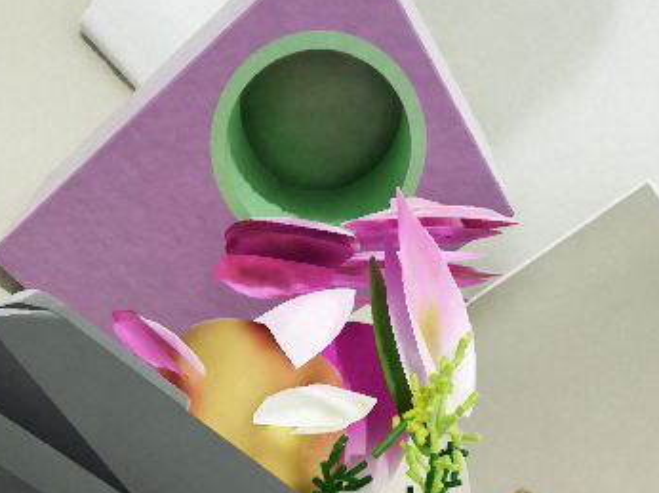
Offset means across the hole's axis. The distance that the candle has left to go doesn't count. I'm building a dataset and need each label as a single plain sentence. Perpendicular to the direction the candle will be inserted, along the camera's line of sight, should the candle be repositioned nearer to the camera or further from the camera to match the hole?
It should be repositioned nearer to the camera.

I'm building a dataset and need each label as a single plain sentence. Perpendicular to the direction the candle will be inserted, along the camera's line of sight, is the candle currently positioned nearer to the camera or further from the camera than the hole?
It is positioned further from the camera.

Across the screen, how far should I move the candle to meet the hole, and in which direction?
7 mm to the right

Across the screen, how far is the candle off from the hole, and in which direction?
7 mm to the left

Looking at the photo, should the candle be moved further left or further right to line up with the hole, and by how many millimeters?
Further right, 7 mm

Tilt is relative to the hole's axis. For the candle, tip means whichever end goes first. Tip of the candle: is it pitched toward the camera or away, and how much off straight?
Toward, 11°

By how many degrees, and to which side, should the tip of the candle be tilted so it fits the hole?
14° to the left

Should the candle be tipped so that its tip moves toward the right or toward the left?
Its tip should move toward the left.

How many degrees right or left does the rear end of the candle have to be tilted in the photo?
14° right.
